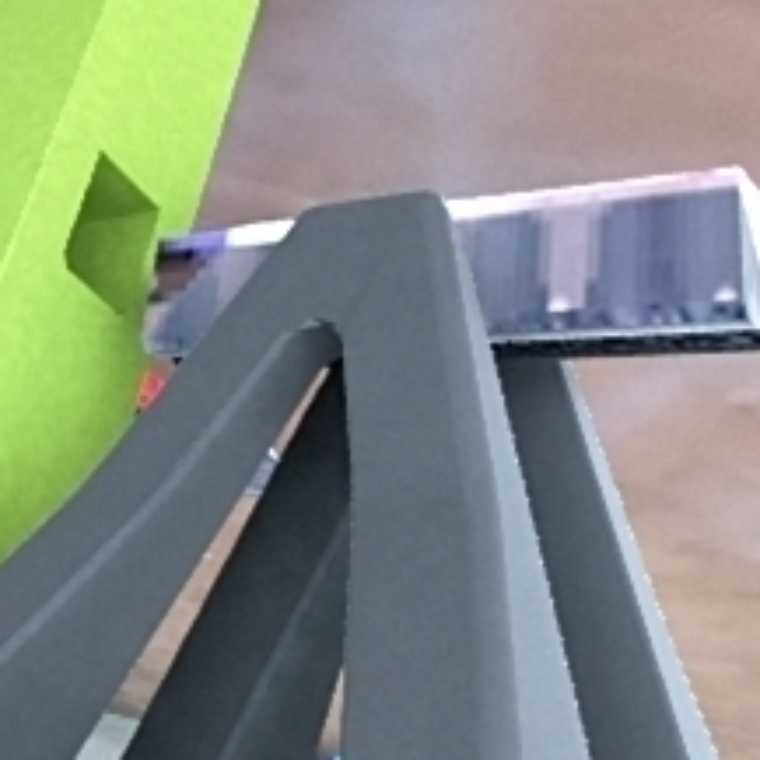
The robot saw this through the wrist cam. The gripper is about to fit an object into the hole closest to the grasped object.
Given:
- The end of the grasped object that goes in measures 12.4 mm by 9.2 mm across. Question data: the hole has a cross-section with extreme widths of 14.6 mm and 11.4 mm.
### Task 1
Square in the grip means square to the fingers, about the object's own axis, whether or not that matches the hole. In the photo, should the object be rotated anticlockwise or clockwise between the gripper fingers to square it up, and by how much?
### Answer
It should be rotated 10° clockwise between the fingers.
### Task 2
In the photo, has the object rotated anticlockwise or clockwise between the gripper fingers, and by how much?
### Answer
It has rotated 10° anticlockwise between the fingers.
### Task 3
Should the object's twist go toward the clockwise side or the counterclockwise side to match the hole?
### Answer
clockwise
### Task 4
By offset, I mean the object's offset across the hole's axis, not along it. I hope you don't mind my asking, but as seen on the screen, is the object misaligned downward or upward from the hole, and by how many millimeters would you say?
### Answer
Downward, 8.6 mm
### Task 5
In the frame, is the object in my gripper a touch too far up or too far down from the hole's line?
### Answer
down
